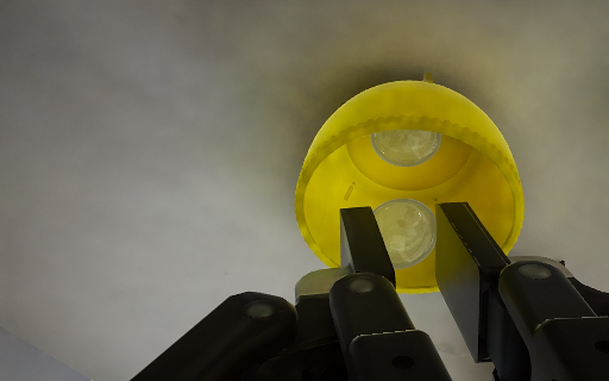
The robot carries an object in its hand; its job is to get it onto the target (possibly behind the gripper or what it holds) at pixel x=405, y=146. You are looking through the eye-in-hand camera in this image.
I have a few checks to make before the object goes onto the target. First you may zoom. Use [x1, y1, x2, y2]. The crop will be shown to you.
[260, 90, 460, 290]
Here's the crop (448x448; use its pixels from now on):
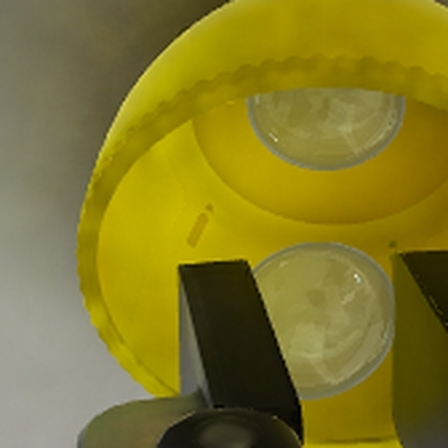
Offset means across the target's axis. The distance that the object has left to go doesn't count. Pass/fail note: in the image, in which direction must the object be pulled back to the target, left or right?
Right
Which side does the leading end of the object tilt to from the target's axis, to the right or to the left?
Left
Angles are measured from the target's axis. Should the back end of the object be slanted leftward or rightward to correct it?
It should be slanted leftward.
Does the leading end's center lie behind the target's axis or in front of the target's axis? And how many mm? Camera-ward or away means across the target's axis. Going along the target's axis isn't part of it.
Behind, 3 mm
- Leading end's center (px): (307, 307)
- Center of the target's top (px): (324, 125)
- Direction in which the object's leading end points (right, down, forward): [-0.08, -0.56, 0.82]
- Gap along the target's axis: 31 mm
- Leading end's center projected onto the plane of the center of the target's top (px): (314, 142)
